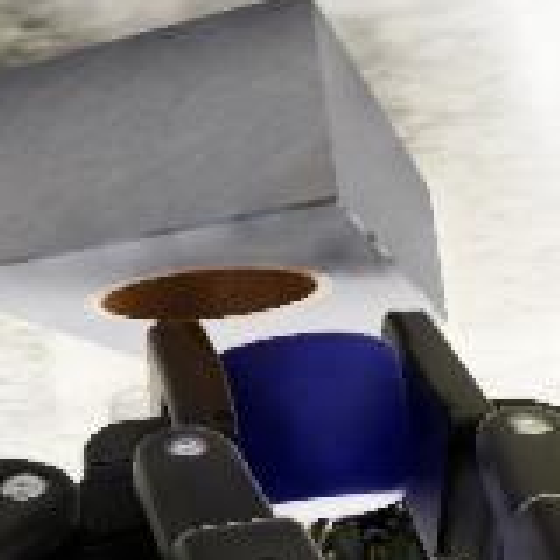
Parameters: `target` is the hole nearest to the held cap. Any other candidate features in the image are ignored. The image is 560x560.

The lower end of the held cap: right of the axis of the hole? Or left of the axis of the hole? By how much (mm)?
12.0 mm right
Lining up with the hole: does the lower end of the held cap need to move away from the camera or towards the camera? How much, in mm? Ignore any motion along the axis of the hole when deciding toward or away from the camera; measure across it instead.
Can't tell exactly from this view: probably between 4.0 mm towards and 7.0 mm away. I'd look again from closer, or from another side.
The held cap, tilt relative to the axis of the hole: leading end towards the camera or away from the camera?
away
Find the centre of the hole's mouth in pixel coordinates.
[209, 296]
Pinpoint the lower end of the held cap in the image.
[295, 356]
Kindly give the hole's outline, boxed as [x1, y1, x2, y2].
[101, 268, 317, 320]
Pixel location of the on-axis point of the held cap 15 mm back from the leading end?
[306, 456]
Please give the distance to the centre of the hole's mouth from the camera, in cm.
16.8 cm
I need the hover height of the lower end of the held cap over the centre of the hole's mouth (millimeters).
10.4
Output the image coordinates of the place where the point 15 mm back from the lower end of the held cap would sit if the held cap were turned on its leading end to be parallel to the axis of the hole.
[305, 457]
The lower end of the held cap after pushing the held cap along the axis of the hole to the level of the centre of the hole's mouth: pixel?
[289, 287]
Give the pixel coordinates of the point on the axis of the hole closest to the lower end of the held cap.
[215, 365]
